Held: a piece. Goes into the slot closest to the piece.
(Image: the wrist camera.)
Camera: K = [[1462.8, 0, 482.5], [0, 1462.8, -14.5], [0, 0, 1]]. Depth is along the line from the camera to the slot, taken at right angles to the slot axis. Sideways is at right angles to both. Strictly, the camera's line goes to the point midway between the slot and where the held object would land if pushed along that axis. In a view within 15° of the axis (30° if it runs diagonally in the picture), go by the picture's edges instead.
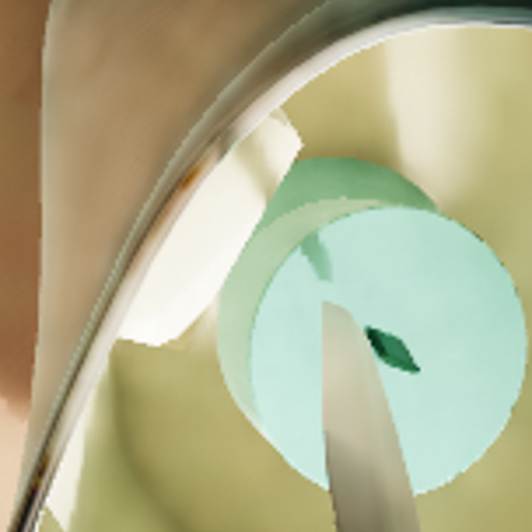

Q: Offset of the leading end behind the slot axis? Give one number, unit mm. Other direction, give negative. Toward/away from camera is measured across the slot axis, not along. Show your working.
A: Leading end at (343, 313), slot at (391, 350)
Gap along the axis ≈ 3.4 mm
Pushed straight in, it lands at (338, 311)
Its miss has a component of 65.8 px toward the viewer
Scale that way ≈ 6.13 px/mm
Offset = 65.8 / 6.13 = 10.7 mm
Answer: -10.7

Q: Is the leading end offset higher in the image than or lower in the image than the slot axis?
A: Higher

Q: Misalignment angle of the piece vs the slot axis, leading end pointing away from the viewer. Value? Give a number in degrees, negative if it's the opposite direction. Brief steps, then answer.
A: Leading end at (343, 313)
50 mm back along its center line: (351, 381)
If it were straight, that would be at (434, 358)
The difference has a component of 62.1 px toward the viewer
At about 7.89 px/mm, that's 62.1 / 7.89 = 7.9 mm
Its back end leans asin(7.9 / 50) = 9° that way, so its leading end points away from the viewer
Answer: 9
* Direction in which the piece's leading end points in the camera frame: [-0.12, 0.06, 0.99]
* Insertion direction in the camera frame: [-0.31, 0.10, 0.94]
